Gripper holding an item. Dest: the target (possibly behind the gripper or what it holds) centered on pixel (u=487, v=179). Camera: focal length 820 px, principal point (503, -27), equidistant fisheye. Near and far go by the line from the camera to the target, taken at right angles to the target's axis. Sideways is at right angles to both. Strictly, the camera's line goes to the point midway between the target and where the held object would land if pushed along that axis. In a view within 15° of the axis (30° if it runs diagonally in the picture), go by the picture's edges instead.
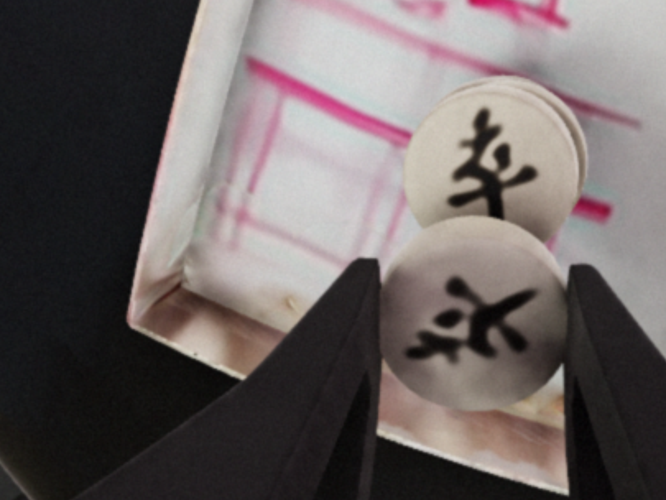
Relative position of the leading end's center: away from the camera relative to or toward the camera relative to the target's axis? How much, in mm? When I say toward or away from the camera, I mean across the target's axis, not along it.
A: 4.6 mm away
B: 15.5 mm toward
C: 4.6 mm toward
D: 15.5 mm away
D

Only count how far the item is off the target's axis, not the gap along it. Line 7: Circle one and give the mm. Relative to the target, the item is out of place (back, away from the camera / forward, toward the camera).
Back, away from the camera, 15.5 mm

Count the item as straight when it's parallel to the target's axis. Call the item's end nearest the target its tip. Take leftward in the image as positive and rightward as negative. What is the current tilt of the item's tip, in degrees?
6°

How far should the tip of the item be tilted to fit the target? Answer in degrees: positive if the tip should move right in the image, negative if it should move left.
+6°
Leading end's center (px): (474, 300)
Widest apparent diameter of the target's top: 177 px
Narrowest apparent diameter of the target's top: 168 px
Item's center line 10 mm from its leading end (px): (473, 328)
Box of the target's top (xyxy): [401, 93, 576, 261]
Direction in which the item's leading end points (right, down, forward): [-0.01, 0.00, 1.00]
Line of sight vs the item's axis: 23°
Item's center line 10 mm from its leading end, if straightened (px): (465, 327)
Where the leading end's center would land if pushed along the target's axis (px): (481, 281)
